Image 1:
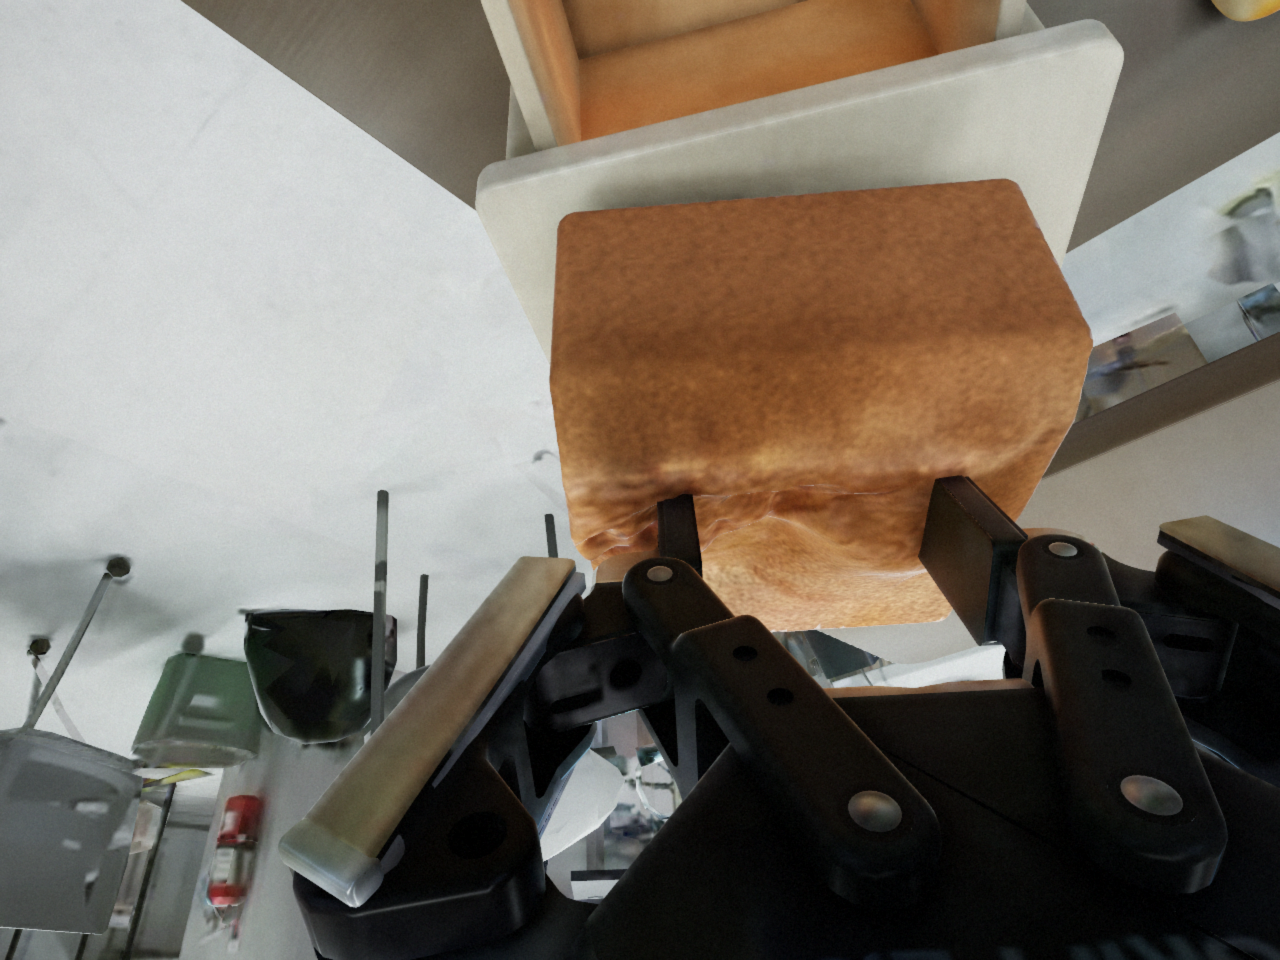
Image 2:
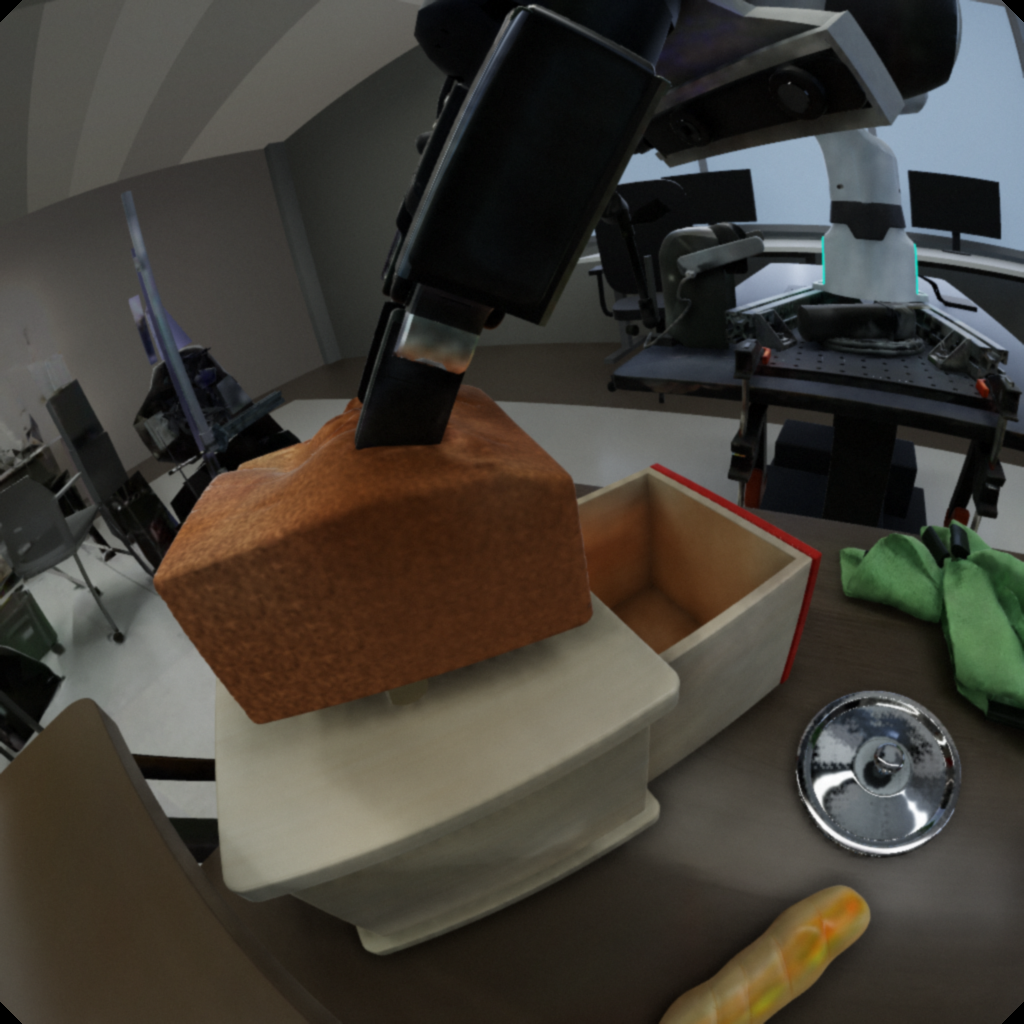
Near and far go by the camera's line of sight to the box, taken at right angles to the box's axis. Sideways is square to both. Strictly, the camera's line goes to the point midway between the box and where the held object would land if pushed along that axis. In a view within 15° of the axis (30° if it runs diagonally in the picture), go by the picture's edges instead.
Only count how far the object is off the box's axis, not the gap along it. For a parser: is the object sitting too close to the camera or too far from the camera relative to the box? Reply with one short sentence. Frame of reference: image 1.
It is too close to the camera.
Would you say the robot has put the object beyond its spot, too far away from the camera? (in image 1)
No
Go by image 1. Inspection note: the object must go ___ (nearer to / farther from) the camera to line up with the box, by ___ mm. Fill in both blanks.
Farther from, 15.3 mm
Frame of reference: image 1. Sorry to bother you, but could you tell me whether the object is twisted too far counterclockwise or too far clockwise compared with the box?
Clockwise
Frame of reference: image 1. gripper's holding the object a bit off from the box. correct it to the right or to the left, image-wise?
to the right
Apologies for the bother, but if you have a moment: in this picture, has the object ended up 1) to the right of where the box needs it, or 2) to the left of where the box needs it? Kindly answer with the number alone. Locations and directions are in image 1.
2
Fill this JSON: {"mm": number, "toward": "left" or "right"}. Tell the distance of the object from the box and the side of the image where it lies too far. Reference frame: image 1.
{"mm": 9.1, "toward": "left"}
